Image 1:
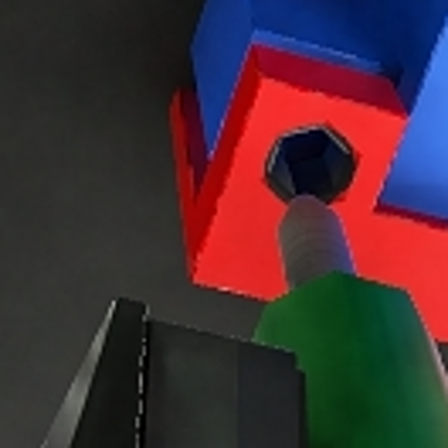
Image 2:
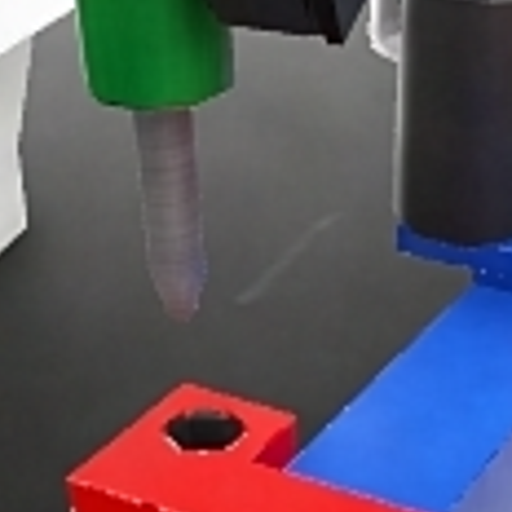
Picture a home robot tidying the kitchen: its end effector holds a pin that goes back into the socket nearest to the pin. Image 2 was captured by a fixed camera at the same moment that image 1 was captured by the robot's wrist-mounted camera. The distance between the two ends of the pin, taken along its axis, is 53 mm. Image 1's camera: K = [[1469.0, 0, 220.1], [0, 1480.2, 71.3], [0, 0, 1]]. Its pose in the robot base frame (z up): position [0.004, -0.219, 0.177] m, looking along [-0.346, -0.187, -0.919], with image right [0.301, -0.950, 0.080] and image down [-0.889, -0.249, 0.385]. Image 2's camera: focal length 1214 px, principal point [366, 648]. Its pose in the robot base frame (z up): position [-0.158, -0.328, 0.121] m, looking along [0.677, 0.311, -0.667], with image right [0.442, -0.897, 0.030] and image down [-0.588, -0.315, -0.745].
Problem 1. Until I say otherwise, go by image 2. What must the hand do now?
Shift the pin 1.7 mm to the right and 3.0 mm toward the viewer. Then push it straight in.
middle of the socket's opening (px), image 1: [311, 167]
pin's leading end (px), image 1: [304, 206]
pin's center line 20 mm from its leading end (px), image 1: [331, 322]
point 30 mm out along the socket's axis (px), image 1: [360, 328]
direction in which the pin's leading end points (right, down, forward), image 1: [-0.06, -0.38, 0.92]
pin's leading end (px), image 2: [181, 315]
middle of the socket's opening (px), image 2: [204, 428]
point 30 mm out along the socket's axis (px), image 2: [187, 172]
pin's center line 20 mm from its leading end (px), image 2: [164, 131]
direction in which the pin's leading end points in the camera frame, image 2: [-0.01, 0.75, 0.66]
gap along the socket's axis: 12.9 mm
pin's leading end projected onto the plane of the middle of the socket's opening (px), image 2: [189, 416]
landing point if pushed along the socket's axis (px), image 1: [287, 146]
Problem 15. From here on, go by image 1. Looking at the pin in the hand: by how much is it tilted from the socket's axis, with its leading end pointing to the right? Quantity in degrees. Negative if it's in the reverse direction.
1.1
